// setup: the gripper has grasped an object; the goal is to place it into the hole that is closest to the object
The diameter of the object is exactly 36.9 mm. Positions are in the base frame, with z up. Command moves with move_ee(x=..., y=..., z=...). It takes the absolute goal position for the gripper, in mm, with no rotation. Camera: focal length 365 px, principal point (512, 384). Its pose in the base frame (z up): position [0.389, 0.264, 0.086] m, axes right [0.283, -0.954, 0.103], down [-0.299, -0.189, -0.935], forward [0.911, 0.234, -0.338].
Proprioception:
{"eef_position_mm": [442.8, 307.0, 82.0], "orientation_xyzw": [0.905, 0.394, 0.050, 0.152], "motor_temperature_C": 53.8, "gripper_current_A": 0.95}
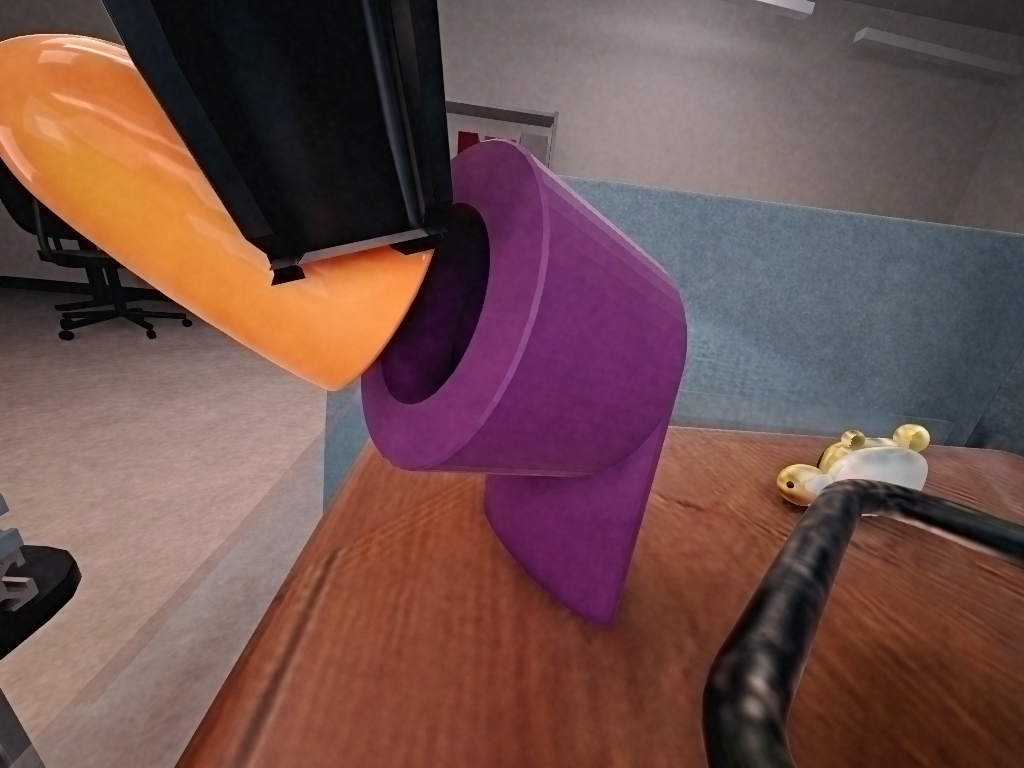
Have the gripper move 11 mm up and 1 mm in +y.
move_ee(x=442.8, y=308.0, z=93.0)
